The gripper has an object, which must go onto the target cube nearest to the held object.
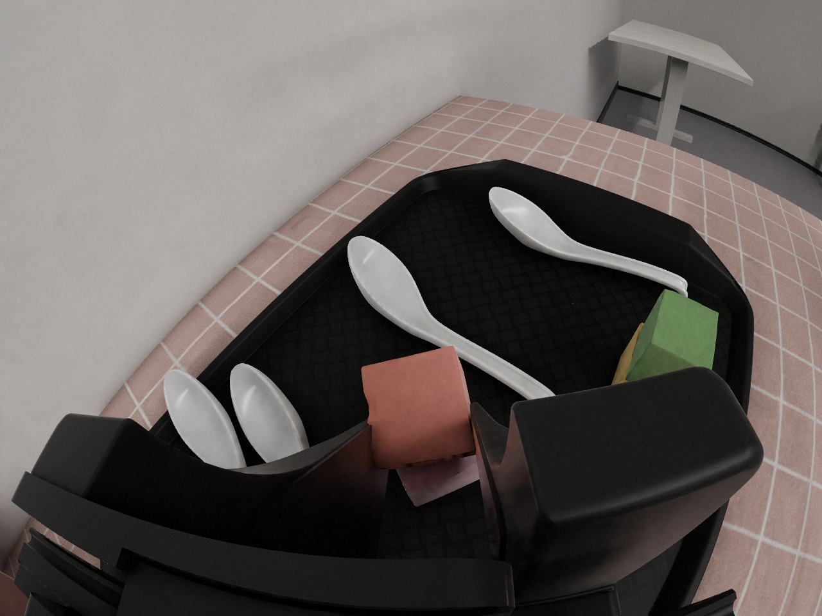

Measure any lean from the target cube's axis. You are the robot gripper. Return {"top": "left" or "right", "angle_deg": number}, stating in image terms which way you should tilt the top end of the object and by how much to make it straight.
{"top": "right", "angle_deg": 9.3}

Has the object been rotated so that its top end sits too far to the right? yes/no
no

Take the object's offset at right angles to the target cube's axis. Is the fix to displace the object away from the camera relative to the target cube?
No

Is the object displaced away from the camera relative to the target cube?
Yes

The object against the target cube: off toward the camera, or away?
away

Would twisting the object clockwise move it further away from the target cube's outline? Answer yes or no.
Yes

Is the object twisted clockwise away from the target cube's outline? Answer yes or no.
Yes

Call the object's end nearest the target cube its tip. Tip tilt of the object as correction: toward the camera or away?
As correction, the tip should be tilted 12.2° toward the camera.

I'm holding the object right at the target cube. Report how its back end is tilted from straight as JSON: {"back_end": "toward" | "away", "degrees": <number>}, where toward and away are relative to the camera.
{"back_end": "toward", "degrees": 12.2}

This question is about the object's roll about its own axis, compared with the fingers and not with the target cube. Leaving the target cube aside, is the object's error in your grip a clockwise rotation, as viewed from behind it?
No

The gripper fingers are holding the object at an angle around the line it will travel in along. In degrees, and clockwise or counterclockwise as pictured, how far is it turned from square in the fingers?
5.7 degrees, counterclockwise

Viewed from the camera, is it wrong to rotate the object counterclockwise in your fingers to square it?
Yes

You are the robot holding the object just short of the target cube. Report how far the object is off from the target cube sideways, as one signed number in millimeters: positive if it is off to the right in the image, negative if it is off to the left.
+3.6 mm

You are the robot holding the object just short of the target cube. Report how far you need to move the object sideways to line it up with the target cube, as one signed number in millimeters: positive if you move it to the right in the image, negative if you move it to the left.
-3.6 mm
